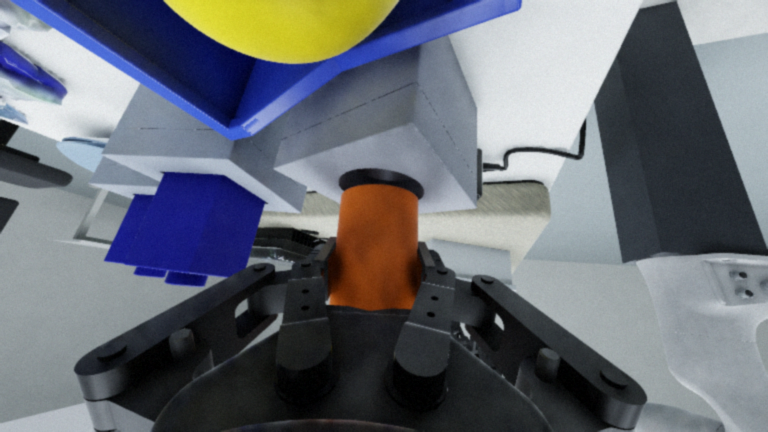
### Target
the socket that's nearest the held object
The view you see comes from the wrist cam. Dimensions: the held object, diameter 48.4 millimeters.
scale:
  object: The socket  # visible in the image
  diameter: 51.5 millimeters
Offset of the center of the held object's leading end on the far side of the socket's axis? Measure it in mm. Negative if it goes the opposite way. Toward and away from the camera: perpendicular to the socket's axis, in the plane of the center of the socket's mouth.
5
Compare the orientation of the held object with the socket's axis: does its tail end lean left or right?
Right
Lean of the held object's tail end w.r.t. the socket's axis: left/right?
Right
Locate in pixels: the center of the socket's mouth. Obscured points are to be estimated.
(381, 189)
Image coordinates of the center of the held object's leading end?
(379, 199)
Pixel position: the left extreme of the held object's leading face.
(341, 197)
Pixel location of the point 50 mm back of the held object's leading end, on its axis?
(374, 281)
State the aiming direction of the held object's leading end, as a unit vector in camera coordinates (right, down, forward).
[0.05, -0.95, 0.30]
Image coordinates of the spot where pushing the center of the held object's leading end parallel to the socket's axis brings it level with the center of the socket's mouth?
(380, 193)
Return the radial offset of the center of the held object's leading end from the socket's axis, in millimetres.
5 mm
